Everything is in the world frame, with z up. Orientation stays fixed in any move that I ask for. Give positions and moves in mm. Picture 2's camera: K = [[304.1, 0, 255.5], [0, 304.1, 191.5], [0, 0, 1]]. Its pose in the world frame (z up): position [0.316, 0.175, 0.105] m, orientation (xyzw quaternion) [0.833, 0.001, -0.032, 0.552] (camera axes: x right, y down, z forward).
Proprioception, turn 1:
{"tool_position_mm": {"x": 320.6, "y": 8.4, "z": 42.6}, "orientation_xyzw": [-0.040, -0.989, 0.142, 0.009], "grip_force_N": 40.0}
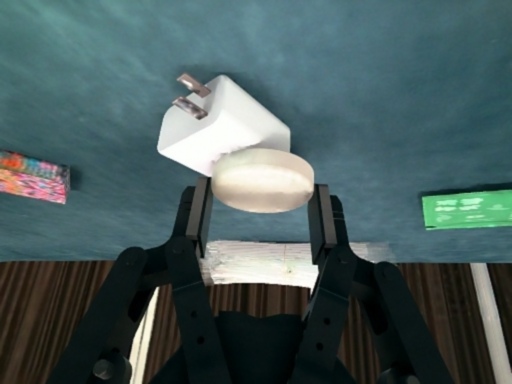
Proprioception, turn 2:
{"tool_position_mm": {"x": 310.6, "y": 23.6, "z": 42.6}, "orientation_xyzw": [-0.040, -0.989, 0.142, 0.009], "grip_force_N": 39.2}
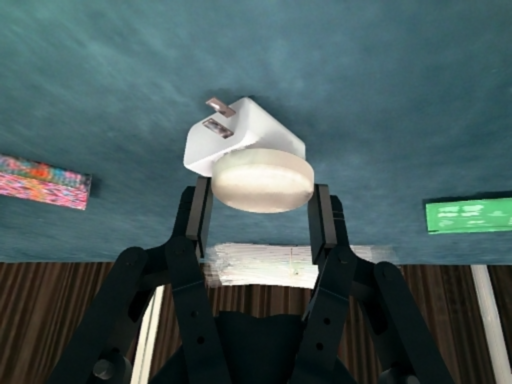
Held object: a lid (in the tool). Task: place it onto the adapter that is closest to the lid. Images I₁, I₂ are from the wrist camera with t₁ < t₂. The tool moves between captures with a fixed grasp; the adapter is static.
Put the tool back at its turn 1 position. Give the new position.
{"x": 320.6, "y": 8.4, "z": 42.6}
